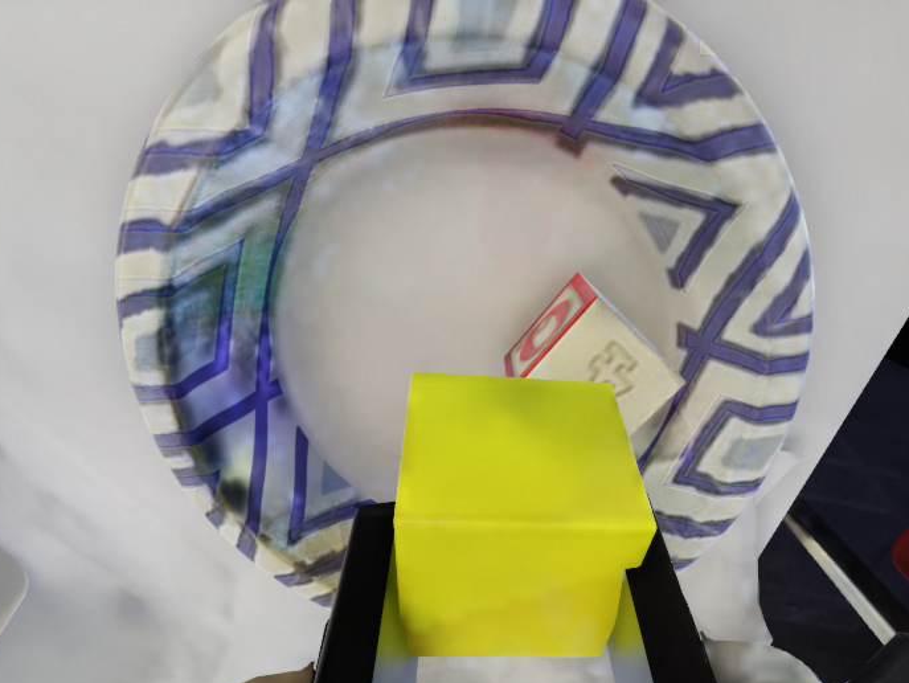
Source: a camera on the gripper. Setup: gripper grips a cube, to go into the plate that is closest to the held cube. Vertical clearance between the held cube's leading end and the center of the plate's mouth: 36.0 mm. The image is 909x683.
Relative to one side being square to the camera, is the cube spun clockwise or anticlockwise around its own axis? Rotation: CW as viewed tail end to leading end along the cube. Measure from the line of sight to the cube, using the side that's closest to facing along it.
Clockwise

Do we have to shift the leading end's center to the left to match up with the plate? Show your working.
Leading end at (504, 452), plate at (476, 406)
Gap along the axis ≈ 36.0 mm
Pushed straight in, it lands at (499, 377)
Its miss has a component of 23.6 px to the right
Scale that way ≈ 4.5 px/mm
Offset = 23.6 / 4.5 = 5.2 mm
Final answer: Yes

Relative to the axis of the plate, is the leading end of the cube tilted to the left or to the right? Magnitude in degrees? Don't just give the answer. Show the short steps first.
Leading end at (504, 452)
20 mm back along its center line: (511, 545)
If it were straight, that would be at (508, 519)
The difference has a component of 3.8 px to the right
At about 7.24 px/mm, that's 3.8 / 7.24 = 0.5 mm
Its tail end leans asin(0.5 / 20) = 1° that way, so its leading end points to the left
Final answer: Left, 1 deg

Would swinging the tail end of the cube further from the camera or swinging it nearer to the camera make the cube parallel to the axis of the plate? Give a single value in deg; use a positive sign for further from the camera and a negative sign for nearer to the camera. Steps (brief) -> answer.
If it were straight, the cube would be seen about 27° from end-on
It's seen about 41° from end-on
Its tail end leans 41 - 27 = 14° further from the camera, so its leading end points nearer to the camera
Final answer: -14

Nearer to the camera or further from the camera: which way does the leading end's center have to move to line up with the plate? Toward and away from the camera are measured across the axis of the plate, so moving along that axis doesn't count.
Further

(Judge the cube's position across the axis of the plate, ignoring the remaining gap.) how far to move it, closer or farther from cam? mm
farther, 6.6 mm

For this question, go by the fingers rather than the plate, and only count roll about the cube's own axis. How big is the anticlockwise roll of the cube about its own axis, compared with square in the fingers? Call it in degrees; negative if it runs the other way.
-8
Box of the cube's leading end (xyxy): [410, 368, 613, 516]
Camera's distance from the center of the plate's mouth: 12.9 cm
